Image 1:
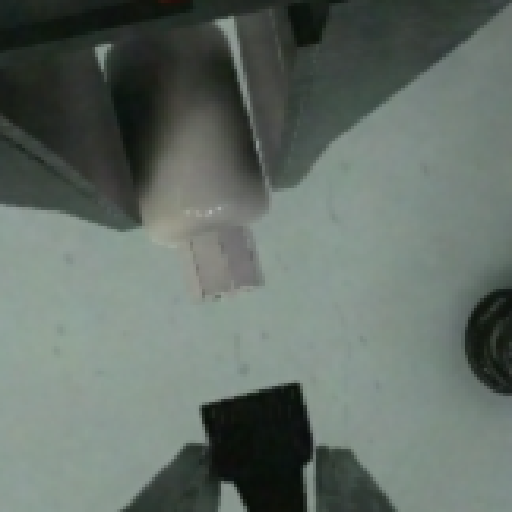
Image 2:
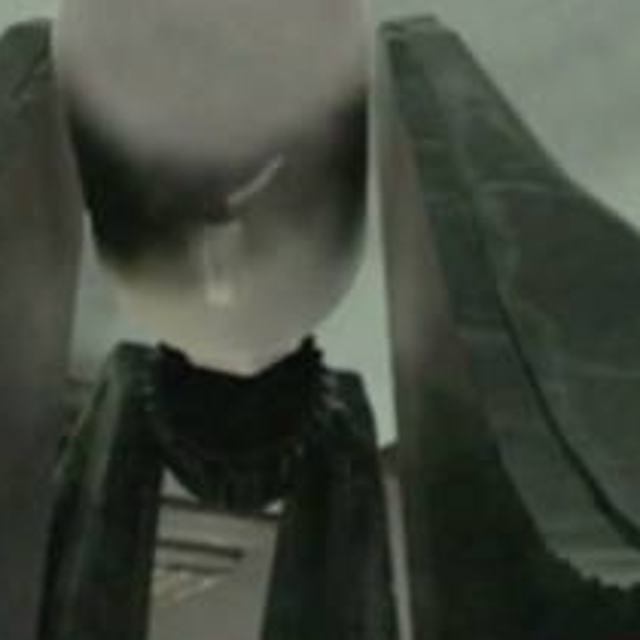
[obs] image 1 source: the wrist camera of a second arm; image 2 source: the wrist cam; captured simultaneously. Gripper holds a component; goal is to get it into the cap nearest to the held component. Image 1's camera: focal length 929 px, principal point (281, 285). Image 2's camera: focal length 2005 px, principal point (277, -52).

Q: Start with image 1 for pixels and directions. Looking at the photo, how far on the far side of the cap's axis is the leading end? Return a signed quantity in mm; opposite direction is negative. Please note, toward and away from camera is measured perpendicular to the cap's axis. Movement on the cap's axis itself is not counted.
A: 0
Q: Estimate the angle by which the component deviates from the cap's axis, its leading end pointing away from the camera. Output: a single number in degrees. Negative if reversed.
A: 0
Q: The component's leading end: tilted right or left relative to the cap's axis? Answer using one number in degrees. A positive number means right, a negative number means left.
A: 1
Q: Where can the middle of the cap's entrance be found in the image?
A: (249, 393)
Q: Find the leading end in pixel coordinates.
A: (228, 294)
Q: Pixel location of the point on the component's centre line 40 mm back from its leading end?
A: (165, 51)
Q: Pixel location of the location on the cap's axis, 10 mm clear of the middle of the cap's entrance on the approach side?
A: (234, 330)
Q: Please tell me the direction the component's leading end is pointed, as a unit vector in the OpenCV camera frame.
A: [0.25, 0.96, -0.09]
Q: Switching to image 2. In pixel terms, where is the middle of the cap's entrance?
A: (237, 379)
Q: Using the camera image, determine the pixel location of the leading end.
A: (238, 305)
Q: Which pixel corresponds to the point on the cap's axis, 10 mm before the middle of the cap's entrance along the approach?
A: (234, 330)
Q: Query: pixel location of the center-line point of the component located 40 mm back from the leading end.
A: (211, 27)
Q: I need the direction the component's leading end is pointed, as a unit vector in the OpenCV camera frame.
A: [0.03, 0.58, 0.81]
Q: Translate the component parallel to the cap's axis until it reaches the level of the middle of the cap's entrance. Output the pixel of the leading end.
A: (243, 384)
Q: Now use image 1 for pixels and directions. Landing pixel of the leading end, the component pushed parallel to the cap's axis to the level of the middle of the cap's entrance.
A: (252, 392)
